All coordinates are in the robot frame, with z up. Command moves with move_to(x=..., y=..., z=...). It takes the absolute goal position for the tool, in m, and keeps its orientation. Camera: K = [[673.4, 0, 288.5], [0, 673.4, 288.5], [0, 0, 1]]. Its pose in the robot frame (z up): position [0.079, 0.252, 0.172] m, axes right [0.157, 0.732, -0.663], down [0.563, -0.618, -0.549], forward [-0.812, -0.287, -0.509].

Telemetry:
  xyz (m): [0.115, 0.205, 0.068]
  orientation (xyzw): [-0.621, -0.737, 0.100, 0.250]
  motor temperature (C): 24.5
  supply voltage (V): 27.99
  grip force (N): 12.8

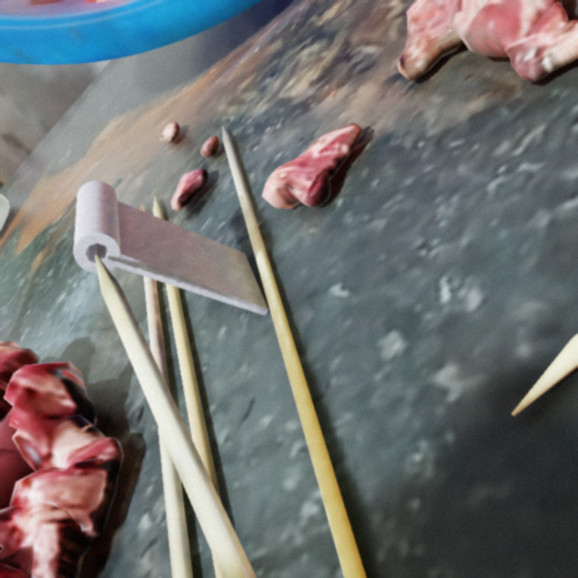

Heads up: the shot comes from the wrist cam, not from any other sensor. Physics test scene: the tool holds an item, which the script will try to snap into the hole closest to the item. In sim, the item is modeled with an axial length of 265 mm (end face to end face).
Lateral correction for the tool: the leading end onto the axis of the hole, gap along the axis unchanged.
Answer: move_to(x=0.115, y=0.205, z=0.068)
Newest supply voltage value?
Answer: 27.99 V
